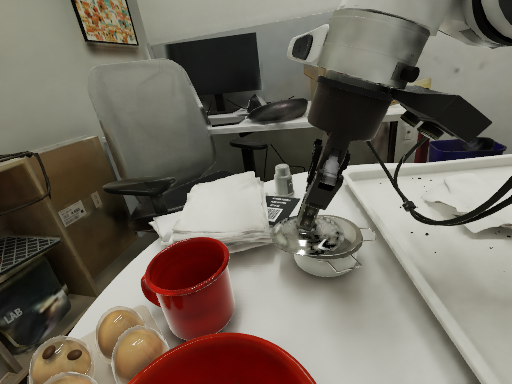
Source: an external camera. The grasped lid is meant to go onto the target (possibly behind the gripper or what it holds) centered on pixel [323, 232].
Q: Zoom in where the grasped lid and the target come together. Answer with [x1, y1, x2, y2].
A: [220, 130, 410, 320]
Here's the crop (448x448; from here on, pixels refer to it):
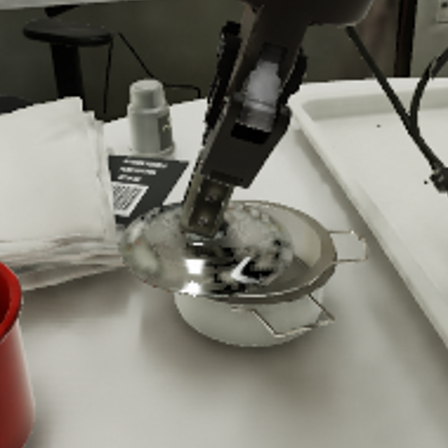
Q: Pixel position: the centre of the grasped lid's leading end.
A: [204, 242]
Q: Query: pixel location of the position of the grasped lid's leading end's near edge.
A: [203, 297]
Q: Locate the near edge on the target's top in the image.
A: [249, 294]
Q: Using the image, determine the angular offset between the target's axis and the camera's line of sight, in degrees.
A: 56°
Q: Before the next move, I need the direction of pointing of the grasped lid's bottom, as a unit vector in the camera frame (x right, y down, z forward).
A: [0.11, 0.90, 0.41]
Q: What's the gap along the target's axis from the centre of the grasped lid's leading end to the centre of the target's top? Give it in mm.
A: 10.6 mm
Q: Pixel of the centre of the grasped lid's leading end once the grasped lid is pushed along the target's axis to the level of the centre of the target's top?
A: [205, 258]
